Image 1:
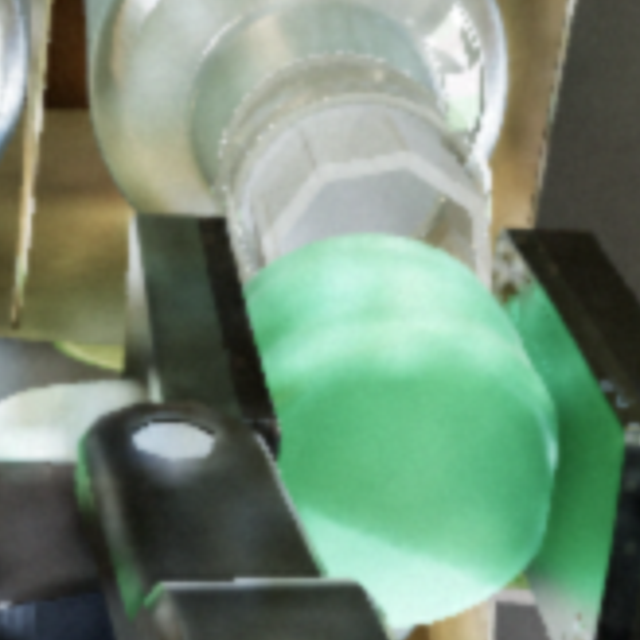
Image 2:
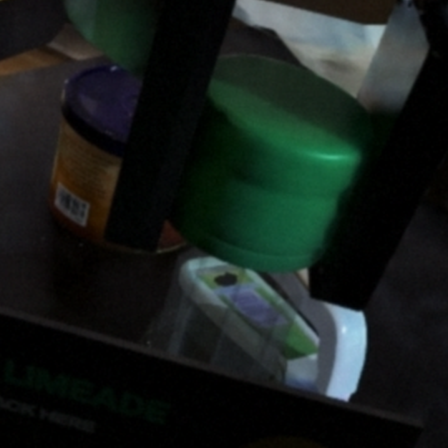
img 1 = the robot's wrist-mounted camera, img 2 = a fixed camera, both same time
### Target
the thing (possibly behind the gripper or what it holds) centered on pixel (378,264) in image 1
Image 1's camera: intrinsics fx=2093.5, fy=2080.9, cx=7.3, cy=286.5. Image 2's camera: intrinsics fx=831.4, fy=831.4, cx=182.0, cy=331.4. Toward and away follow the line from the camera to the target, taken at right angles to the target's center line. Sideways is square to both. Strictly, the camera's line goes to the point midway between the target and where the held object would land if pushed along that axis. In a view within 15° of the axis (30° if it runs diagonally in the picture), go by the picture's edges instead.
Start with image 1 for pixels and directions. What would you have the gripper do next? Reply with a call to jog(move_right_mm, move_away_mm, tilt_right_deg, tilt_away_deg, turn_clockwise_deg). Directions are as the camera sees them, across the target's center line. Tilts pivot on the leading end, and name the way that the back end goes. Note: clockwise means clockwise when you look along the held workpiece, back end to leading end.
jog(5.2, -3.5, 0, -6, 0)
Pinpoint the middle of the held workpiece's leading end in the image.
(355, 375)
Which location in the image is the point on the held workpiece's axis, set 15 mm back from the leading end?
(389, 466)
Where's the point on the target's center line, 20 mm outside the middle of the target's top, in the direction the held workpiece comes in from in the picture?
(415, 346)
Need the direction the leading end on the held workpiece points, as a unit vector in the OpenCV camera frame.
[-0.02, -0.42, 0.91]
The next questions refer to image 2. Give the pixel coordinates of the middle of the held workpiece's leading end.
(243, 216)
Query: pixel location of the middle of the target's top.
(240, 276)
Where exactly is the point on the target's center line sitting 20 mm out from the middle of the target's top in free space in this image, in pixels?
(278, 159)
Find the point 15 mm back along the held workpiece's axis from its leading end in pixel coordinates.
(279, 123)
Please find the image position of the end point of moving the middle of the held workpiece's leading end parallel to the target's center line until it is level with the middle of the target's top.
(219, 290)
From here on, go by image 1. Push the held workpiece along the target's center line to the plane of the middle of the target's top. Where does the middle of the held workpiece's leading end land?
(336, 321)
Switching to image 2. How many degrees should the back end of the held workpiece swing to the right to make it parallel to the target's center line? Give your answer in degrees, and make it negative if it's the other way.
-4
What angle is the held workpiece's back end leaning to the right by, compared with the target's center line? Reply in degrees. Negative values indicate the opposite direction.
4
